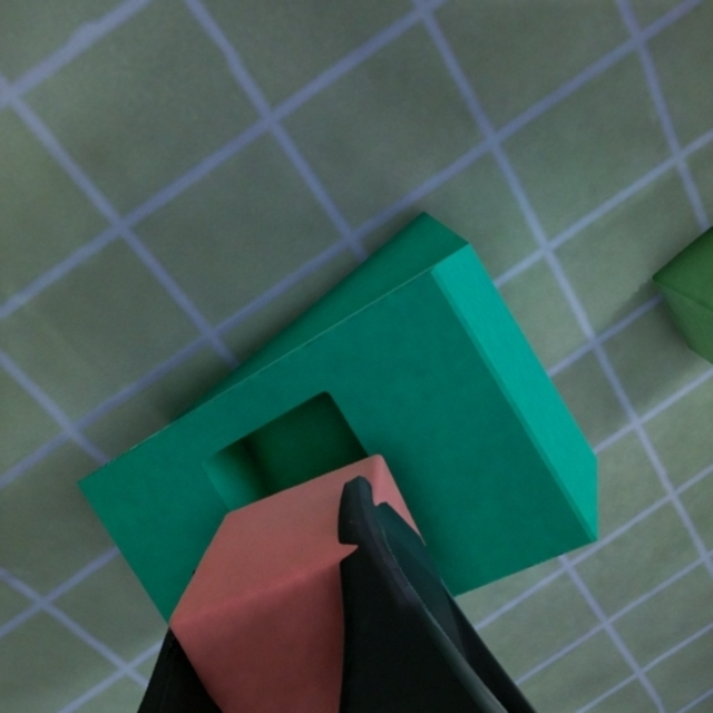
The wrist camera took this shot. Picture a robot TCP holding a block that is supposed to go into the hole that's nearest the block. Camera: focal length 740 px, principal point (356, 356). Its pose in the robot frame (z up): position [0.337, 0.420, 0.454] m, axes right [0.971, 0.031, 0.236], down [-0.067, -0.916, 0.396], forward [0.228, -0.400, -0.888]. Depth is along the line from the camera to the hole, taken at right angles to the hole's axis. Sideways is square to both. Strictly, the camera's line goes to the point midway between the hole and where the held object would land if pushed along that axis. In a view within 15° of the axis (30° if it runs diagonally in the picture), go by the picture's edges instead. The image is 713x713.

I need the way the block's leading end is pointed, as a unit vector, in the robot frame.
[0.32, -0.13, -0.94]
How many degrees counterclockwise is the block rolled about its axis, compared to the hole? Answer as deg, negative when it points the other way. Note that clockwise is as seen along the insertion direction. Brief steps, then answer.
Across its leading end, its midline runs from (261, 586) to (418, 529)
Matched to the hole, that would run from (267, 596) to (411, 518)
So it's rolled about 8° clockwise
=> -8
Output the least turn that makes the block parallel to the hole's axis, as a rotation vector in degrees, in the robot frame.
[-1, -12, 1]
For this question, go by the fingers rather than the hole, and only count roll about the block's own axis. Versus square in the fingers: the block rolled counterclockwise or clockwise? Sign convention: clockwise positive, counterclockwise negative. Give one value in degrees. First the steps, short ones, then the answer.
Across its leading end, its midline runs from (261, 586) to (418, 529)
Square in the fingers, that would run from (270, 600) to (409, 515)
So it's rolled about 12° clockwise
=> 12
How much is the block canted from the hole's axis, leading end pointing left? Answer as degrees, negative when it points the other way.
11
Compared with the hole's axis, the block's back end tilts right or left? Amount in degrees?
11 degrees right
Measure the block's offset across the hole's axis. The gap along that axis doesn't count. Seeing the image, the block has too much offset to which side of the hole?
The right
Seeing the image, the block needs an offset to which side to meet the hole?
The left
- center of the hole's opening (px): (305, 500)
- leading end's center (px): (337, 558)
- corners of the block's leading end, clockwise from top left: (221, 514), (381, 452), (453, 602), (298, 655)
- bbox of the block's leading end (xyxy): [221, 452, 453, 655]
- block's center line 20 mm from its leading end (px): (325, 620)
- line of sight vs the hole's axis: 33 degrees
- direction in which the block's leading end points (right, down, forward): [0.09, -0.27, 0.96]
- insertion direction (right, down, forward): [0.30, -0.25, 0.92]
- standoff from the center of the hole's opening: 9.6 mm
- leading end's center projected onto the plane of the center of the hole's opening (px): (352, 536)
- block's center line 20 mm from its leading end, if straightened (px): (300, 616)
